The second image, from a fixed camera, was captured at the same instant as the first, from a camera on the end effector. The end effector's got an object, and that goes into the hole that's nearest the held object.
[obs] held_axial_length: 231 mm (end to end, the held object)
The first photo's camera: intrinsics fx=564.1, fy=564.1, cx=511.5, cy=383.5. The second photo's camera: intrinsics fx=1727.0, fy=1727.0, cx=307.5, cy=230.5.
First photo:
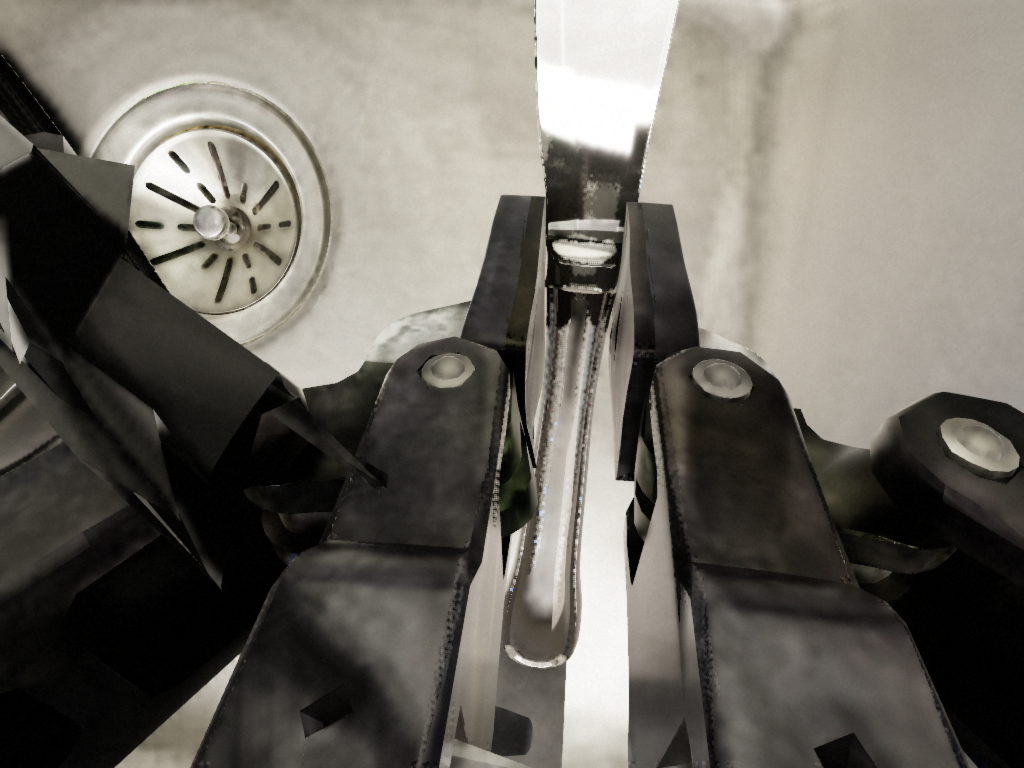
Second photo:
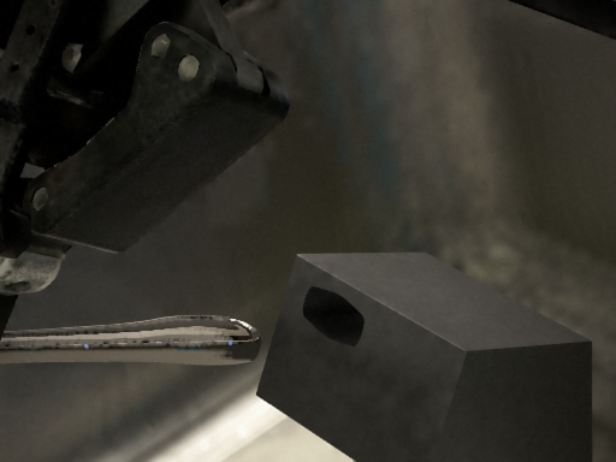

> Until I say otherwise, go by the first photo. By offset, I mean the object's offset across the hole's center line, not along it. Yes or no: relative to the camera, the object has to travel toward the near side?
Yes

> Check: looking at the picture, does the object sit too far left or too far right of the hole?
Too far right

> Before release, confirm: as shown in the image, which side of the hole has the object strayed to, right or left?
Right

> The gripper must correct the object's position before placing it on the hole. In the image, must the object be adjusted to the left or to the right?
To the left
